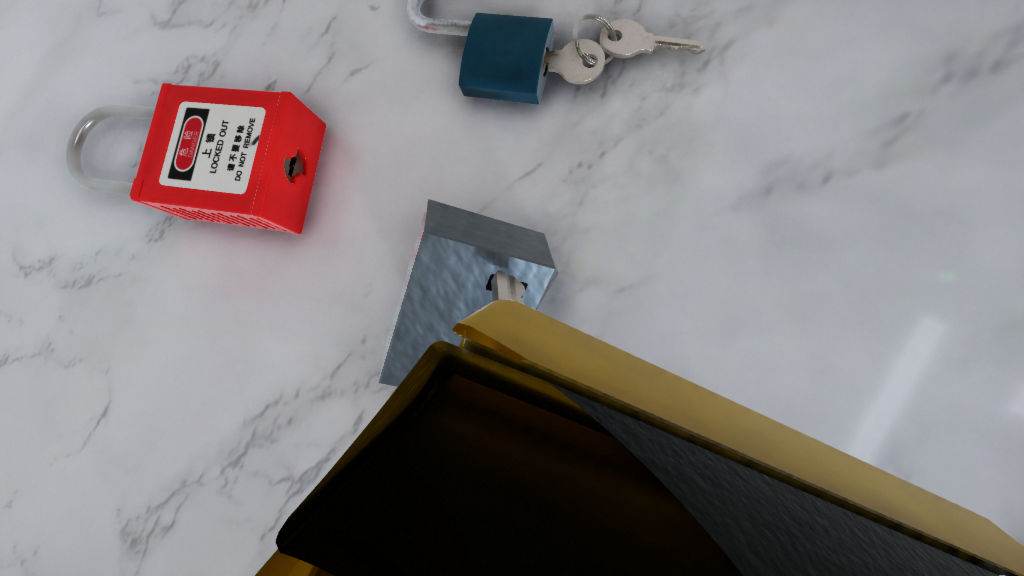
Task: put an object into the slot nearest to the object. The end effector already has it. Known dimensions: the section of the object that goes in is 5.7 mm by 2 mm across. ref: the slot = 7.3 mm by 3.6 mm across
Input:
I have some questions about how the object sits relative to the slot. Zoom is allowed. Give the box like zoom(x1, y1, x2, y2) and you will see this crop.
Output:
zoom(460, 210, 560, 310)
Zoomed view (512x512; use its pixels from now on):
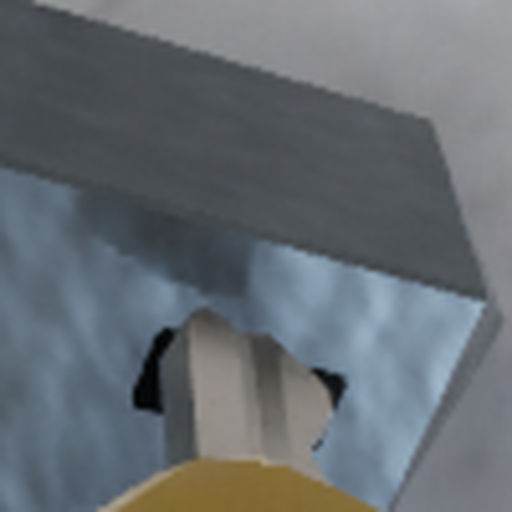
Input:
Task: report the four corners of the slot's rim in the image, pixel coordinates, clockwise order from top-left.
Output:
[159, 325], [350, 376], [315, 455], [127, 406]
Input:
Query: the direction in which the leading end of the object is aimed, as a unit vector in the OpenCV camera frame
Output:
[-0.08, -0.55, 0.83]
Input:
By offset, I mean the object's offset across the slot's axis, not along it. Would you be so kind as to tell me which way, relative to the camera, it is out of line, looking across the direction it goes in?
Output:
Toward the camera
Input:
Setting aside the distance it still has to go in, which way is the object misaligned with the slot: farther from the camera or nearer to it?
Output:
Nearer
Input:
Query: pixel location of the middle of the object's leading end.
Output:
[231, 335]
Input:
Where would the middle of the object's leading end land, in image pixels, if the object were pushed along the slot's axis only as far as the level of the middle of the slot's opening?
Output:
[227, 306]
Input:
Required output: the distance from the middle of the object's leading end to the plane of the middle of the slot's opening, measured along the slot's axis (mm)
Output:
2
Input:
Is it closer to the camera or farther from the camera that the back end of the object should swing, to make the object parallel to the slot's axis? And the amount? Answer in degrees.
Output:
0.3 deg closer
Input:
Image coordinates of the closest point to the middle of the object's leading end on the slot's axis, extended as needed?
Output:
[243, 421]
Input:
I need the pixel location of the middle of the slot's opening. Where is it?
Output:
[238, 391]
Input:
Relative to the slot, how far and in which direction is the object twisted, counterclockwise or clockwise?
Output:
It's twisted 6.9° clockwise.
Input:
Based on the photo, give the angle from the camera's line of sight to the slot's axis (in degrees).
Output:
32.9
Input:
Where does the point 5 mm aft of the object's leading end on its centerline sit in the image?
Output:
[241, 415]
